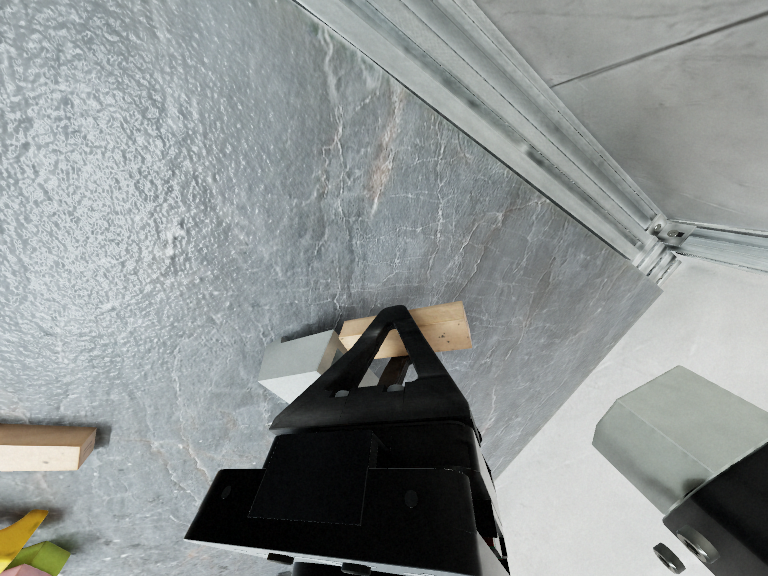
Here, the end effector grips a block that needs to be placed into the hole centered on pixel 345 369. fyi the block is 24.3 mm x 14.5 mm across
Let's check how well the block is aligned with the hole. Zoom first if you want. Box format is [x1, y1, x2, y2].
[270, 240, 480, 450]
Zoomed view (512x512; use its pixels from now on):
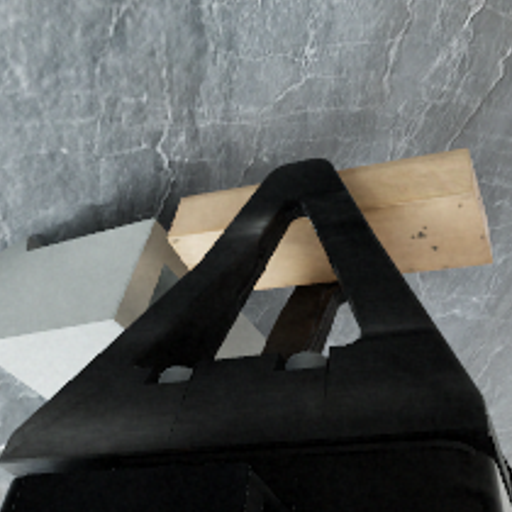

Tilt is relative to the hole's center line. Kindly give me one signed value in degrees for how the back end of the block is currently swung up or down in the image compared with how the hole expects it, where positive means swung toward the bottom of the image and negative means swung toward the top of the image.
+3.7°

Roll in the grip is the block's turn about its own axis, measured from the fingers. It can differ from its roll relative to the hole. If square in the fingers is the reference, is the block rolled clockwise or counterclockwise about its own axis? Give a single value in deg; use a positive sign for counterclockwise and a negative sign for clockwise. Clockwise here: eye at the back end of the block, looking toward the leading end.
+0.2

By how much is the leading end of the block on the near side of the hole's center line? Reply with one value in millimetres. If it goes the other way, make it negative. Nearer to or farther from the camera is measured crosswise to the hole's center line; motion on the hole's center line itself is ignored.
-5.2

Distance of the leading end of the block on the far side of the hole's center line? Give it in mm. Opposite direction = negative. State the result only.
+5.2

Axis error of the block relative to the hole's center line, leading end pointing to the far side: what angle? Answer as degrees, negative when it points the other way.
-6.6
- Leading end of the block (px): (194, 246)
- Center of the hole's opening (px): (183, 315)
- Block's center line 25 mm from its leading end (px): (279, 234)
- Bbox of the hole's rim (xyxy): [144, 263, 216, 368]
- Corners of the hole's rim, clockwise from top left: (164, 263), (216, 316), (201, 368), (144, 315)
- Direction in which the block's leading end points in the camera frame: [-0.92, 0.20, 0.34]
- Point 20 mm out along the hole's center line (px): (247, 305)
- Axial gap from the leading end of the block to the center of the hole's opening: 3.0 mm
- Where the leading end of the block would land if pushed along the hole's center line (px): (185, 248)
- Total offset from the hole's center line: 17.7 mm
